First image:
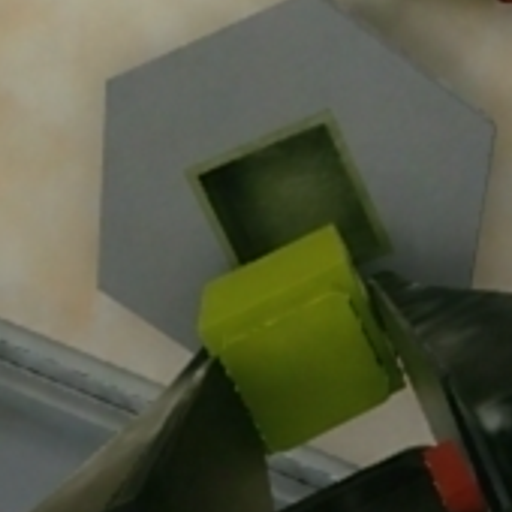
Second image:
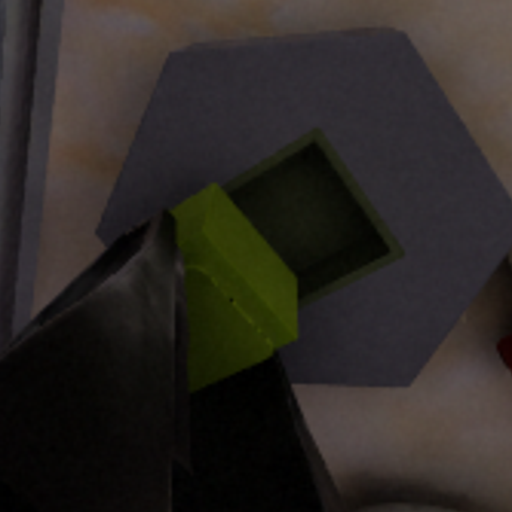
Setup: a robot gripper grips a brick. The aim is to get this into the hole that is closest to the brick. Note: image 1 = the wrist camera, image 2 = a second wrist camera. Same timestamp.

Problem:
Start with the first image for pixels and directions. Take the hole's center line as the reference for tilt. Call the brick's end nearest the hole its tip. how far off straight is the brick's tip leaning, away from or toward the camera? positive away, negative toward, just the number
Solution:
+3°
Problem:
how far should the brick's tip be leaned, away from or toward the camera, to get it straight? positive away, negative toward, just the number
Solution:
-3°
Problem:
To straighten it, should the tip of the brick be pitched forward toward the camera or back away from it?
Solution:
The tip should be pitched forward toward the camera.
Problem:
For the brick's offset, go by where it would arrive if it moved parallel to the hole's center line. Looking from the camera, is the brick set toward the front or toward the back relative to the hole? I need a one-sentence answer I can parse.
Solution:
It is set toward the back.
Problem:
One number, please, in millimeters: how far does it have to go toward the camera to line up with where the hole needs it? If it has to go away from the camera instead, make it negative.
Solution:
+20.9 mm
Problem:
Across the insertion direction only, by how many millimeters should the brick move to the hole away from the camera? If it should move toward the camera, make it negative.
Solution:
-20.9 mm
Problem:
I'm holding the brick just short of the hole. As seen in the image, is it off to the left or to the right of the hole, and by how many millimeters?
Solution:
To the right, 7.3 mm
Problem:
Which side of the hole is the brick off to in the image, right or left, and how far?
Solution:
Right, 7.3 mm
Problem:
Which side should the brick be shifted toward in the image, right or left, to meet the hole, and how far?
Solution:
Left, 7.3 mm
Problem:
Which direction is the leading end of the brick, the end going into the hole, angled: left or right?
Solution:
left
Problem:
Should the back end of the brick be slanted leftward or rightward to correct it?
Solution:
It should be slanted leftward.
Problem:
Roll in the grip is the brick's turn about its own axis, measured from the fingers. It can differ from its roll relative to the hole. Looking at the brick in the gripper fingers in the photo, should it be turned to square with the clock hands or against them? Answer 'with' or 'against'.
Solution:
with
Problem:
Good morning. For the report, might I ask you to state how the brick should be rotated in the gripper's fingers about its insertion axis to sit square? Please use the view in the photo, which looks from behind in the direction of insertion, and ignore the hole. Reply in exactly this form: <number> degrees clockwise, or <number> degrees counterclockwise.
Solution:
2 degrees clockwise
